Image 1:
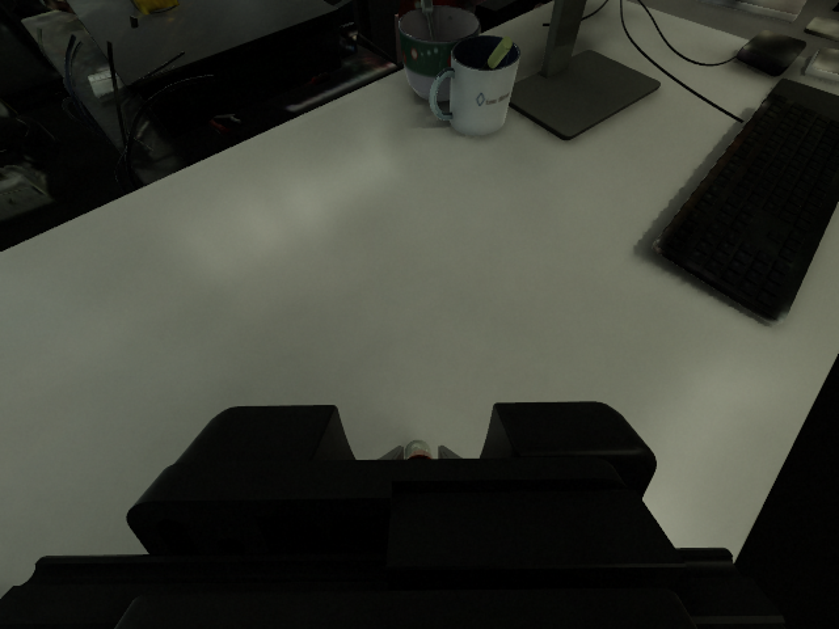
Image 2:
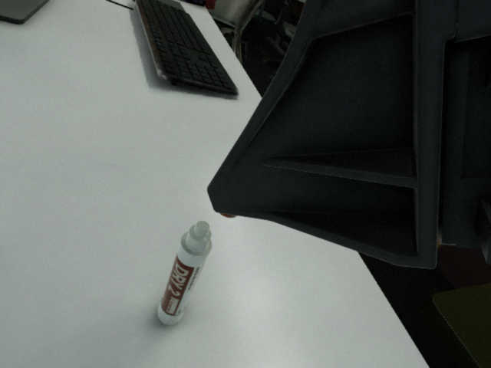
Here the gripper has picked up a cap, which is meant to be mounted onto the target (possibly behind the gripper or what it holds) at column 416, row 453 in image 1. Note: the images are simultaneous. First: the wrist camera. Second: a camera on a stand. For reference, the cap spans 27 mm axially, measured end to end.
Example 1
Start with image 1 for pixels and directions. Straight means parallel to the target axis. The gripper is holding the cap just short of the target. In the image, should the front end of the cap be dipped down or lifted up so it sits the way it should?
down
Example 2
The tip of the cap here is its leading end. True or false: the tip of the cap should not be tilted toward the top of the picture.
True
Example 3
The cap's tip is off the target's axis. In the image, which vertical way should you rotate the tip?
Down
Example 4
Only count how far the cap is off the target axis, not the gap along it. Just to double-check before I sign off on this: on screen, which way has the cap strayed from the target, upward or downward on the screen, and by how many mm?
Downward, 6 mm
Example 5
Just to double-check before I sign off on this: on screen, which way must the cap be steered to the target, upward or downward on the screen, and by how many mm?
Upward, 6 mm
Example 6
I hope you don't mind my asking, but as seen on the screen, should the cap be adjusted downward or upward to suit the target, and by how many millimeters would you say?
Upward, 6 mm
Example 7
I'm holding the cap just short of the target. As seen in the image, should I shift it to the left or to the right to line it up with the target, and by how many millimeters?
To the left, 3 mm
